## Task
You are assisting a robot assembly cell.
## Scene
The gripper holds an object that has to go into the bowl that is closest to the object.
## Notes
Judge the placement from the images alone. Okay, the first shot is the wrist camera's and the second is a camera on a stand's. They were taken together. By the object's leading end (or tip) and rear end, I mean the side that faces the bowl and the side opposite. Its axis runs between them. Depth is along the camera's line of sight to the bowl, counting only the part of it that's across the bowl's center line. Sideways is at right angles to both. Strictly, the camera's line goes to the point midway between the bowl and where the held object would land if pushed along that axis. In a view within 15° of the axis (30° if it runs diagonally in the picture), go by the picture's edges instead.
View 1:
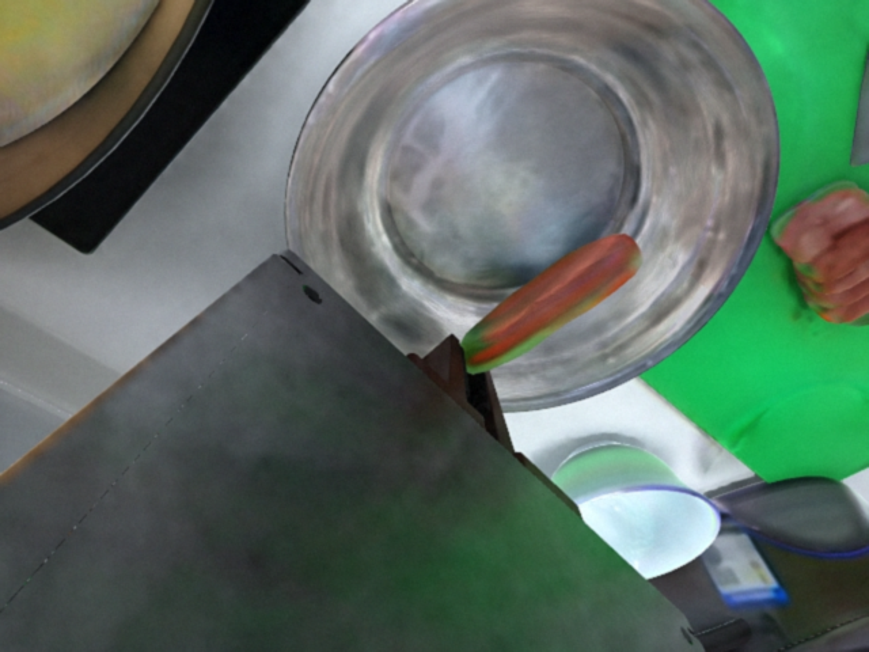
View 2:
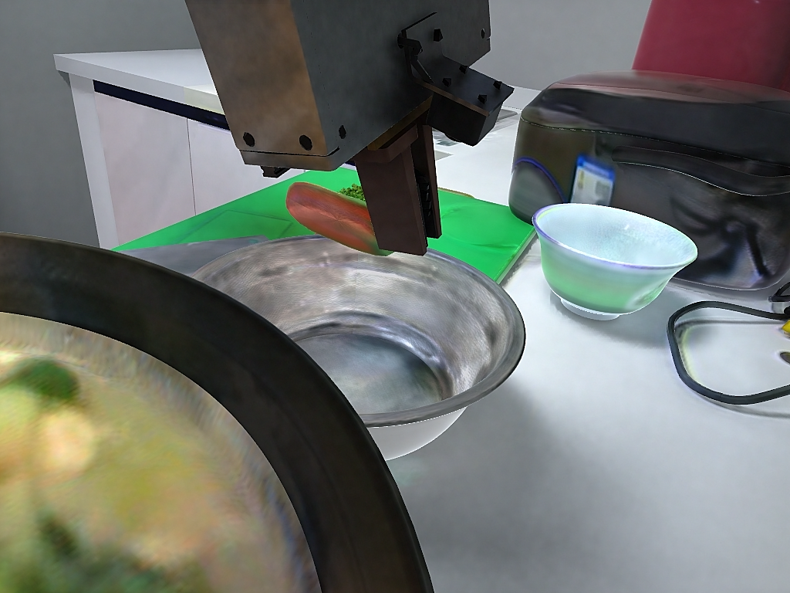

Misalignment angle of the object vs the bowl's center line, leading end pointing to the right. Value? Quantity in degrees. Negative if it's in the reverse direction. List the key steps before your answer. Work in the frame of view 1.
Leading end at x=529, y=284
20 mm back along its center line: x=537, y=321
If it were straight, that would be at x=540, y=317
The difference has a component of 4.7 px to the left
At about 3.01 px/mm, that's 4.7 / 3.01 = 1.6 mm
Its rear end leans asin(1.6 / 20) = 5° that way, so its leading end points to the right
Answer: 5
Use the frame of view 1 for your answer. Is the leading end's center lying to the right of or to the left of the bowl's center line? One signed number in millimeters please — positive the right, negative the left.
-4.5
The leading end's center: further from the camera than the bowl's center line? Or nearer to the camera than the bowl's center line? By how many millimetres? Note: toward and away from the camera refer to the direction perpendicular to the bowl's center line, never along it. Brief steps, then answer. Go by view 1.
View 1: leading end at x=529, y=284, bowl at x=527, y=246
View 2: leading end at x=338, y=242, bowl at x=349, y=305
Let g be the gap along the axis, d the offset away from view 1's camera, and s the offset to the right in view 1
s ≈ -4.5 mm
In view 1 it looks 13.1 mm out along the axis: 0.53 g + 0.85 d + 0.02 s = 13.1
In view 2 it looks 35.2 mm out along the axis: 0.86 g + 0.31 d + 0.4 s = 35.2
Solving: g = 48.3 mm, d = -14.6 mm
Answer: Nearer, 14.6 mm
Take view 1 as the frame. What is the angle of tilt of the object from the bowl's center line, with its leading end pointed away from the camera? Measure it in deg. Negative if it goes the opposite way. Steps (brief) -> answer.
If it were straight, the object would be seen about 36° from end-on
It's seen about 40° from end-on
Its rear end leans 40 - 36 = 4° further from the camera, so its leading end points nearer to the camera
Answer: -4
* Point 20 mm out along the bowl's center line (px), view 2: x=351, y=276
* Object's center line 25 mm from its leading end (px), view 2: x=345, y=200
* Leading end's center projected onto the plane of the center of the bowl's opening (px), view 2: x=335, y=314
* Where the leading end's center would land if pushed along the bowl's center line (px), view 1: x=508, y=225
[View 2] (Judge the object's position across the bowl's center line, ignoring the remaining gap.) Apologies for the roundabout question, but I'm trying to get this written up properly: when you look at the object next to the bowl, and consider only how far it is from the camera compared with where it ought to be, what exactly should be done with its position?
Move it farther from the camera
